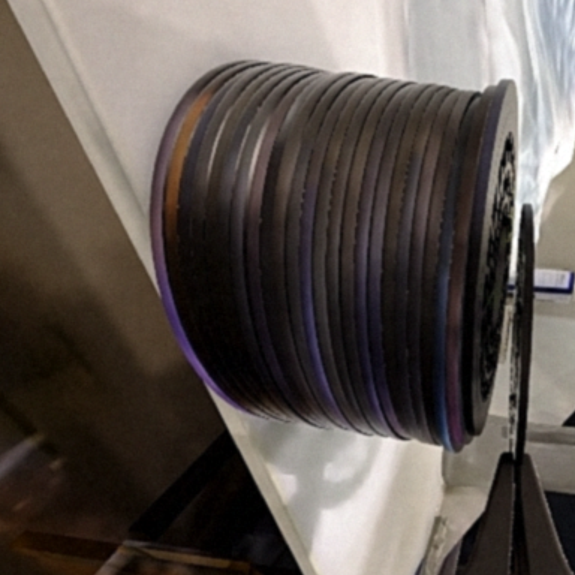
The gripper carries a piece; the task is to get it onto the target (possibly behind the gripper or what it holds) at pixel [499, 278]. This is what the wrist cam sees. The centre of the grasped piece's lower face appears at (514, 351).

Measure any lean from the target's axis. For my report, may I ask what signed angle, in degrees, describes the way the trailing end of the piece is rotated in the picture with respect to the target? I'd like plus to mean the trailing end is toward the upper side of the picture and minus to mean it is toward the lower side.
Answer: +4°

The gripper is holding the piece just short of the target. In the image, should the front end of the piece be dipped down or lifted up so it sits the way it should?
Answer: up

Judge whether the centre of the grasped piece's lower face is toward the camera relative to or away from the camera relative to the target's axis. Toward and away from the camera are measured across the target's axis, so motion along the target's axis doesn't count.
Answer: Away

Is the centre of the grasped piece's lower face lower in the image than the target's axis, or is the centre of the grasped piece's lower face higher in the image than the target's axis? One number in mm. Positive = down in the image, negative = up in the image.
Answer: 24

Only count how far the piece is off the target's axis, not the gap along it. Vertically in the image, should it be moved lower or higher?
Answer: Higher

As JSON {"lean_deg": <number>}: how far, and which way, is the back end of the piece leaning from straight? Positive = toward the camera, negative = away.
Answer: {"lean_deg": -3}

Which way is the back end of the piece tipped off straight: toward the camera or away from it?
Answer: The back end is tipped away from the camera.
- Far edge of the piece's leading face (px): (511, 342)
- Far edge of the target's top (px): (507, 290)
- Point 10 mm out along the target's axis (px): (531, 281)
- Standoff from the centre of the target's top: 7 mm
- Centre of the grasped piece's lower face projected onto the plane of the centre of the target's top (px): (495, 348)
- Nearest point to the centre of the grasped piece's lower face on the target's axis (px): (521, 280)
